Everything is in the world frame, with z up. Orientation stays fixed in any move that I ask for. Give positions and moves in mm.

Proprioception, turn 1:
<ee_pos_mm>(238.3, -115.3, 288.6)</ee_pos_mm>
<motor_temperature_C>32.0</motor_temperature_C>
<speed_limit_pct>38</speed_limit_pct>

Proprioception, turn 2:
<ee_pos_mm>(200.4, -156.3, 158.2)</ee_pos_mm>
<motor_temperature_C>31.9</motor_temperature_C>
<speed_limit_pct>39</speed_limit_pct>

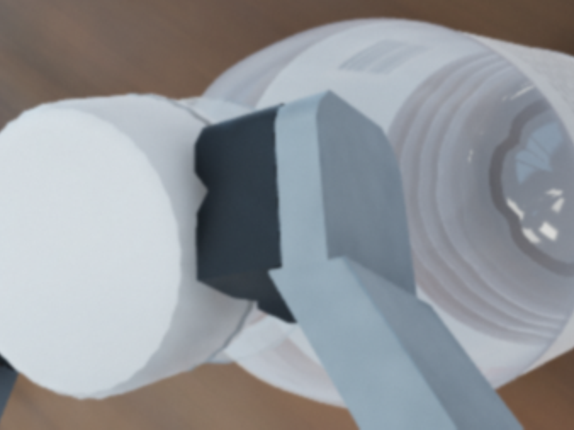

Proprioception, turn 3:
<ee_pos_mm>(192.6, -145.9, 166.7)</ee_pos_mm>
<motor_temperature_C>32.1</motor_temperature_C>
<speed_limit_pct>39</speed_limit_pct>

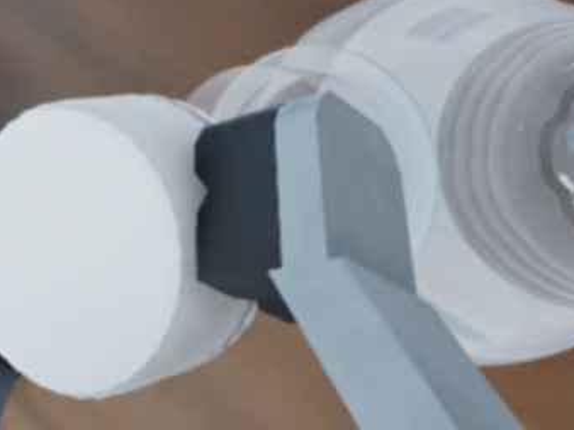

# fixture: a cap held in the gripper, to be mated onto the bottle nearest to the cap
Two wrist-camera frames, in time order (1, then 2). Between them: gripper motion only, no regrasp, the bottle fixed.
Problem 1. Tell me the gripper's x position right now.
192.6 mm
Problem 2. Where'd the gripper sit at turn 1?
(238.3, -115.3, 288.6)
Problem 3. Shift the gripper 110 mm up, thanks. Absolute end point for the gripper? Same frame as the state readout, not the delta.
(192.6, -145.9, 276.7)
